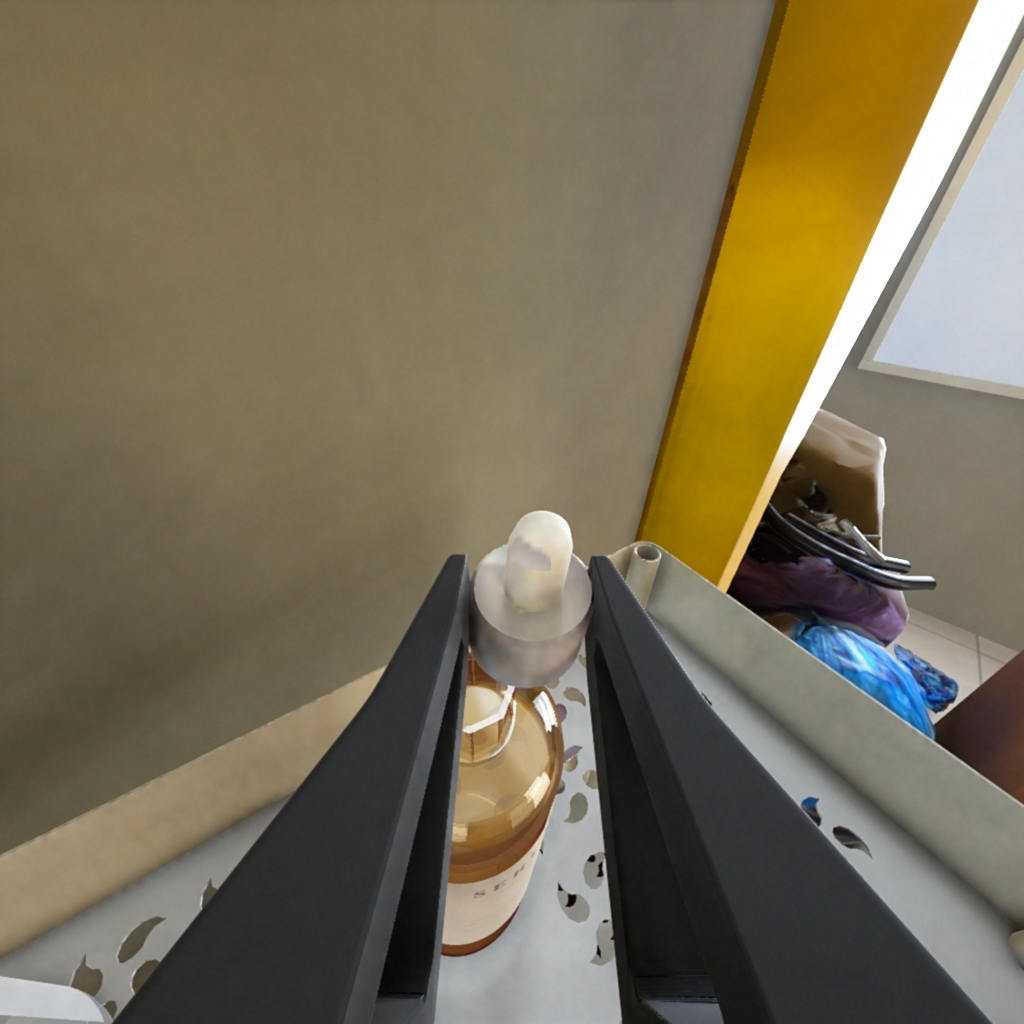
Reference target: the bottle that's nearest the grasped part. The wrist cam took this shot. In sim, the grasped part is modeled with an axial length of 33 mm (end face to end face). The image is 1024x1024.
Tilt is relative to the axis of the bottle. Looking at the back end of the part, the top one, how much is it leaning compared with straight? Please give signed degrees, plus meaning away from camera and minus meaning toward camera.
-12°
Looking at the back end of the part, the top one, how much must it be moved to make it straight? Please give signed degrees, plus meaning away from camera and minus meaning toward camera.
+12°
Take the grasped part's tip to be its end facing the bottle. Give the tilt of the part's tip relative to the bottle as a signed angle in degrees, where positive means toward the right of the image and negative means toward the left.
+2°
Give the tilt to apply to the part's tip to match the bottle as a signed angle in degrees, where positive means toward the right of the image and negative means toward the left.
-2°
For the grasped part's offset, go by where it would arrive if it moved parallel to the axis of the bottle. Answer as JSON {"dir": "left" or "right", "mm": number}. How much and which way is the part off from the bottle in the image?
{"dir": "right", "mm": 11.7}
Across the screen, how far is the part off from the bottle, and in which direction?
11.7 mm to the right
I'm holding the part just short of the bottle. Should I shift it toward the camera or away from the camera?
I should shift it toward the camera.
